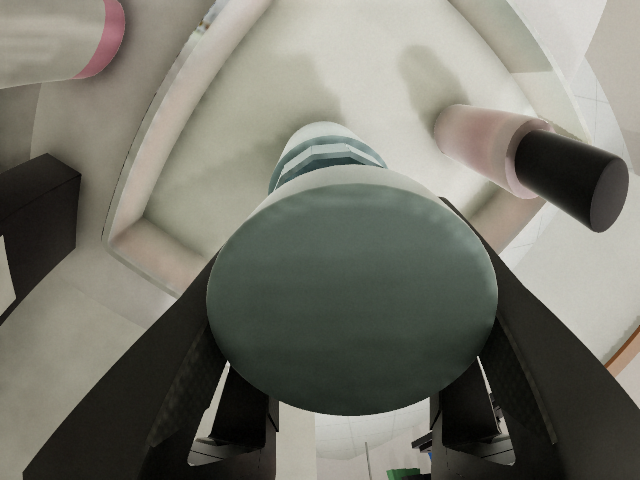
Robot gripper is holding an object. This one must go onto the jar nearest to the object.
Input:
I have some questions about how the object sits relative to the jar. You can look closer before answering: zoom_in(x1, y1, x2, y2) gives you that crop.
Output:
zoom_in(160, 30, 510, 380)
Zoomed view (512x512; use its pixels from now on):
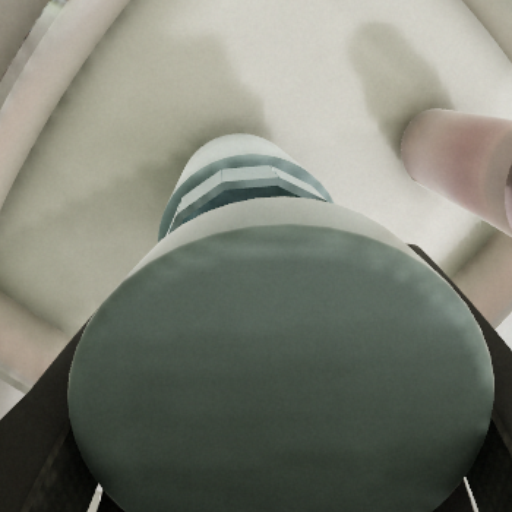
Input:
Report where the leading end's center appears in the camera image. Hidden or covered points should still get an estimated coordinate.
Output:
(280, 366)
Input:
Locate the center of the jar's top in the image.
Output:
(257, 276)
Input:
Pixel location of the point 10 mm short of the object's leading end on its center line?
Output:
(281, 418)
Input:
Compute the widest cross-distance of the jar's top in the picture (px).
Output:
196
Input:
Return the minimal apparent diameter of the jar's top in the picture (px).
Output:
177
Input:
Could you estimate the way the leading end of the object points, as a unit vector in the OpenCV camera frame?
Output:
[0.08, -0.41, 0.91]
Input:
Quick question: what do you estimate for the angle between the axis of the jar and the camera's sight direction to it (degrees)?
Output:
25
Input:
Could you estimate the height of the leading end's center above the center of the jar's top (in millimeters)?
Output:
26.6
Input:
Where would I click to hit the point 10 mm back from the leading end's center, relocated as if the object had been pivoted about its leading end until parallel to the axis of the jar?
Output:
(292, 423)
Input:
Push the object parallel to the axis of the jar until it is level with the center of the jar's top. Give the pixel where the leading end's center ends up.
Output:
(260, 276)
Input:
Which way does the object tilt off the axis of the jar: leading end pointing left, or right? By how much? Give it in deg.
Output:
6° right
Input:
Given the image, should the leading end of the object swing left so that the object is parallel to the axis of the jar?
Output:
yes
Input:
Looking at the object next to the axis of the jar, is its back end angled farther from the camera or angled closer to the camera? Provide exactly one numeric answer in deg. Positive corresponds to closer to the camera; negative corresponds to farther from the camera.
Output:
6
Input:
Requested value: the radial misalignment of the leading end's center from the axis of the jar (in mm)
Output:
0.6
